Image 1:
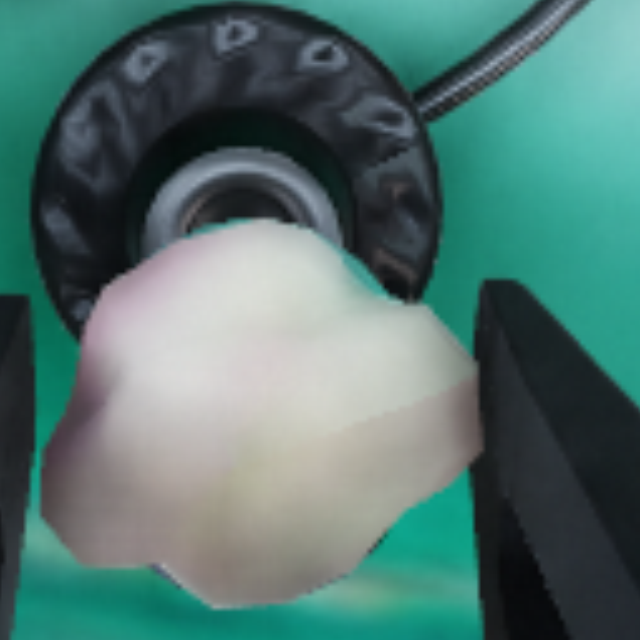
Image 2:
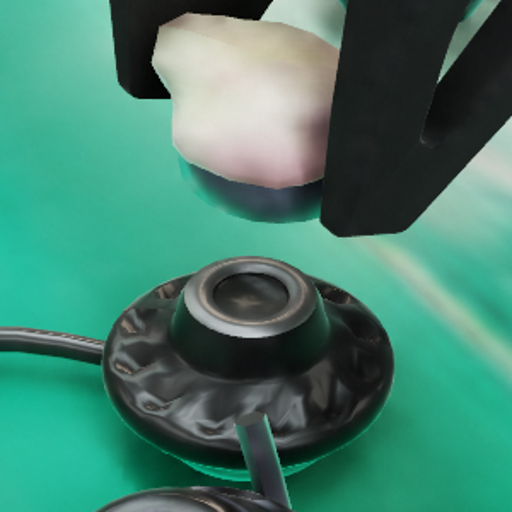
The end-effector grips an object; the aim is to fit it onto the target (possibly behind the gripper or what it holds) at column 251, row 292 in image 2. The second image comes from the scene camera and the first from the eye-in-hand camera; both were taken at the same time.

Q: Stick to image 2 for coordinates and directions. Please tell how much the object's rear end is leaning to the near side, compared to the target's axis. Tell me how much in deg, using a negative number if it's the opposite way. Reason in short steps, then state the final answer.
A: If it were straight, the object would be seen about 56° from end-on
It's seen about 51° from end-on
Its rear end leans 56 - 51 = 5° to the near side, so its leading end points to the far side
Answer: 5
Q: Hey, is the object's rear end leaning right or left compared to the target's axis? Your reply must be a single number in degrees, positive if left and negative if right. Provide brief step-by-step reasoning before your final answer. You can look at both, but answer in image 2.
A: Leading end at (275, 160)
10 mm back along its center line: (277, 99)
If it were straight, that would be at (277, 95)
The difference has a component of 0.2 px right
At about 7.96 px/mm, that's 0.2 / 7.96 = 0.0 mm
Its rear end leans asin(0.0 / 10) = 0° that way
Answer: 0
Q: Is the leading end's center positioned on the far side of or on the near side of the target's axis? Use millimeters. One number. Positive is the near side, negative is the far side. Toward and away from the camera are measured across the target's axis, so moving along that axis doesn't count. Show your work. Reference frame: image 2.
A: Image 2: leading end at (275, 160), target at (251, 292)
Image 1: leading end at (252, 384), target at (242, 249)
Let g be the gap along the axis, d the offset away from image 2's camera, and s the offset to the right in image 2
s ≈ 2.9 mm
In image 2 it looks 17.2 mm out along the axis: 0.78 g + 0.62 d = 17.2
In image 1 it looks -0.5 mm across the axis (right is positive): 0.64 d - 0.77 s = -0.5
Solving: g = 19.9 mm, d = 2.7 mm
Answer: -2.7
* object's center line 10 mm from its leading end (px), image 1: (249, 435)
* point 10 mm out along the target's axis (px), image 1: (246, 287)
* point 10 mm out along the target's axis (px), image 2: (251, 233)
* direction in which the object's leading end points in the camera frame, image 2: [-0.13, 0.70, 0.70]
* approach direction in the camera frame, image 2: [-0.12, 0.76, 0.64]
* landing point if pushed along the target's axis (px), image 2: (273, 280)
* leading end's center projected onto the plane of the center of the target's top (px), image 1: (242, 293)
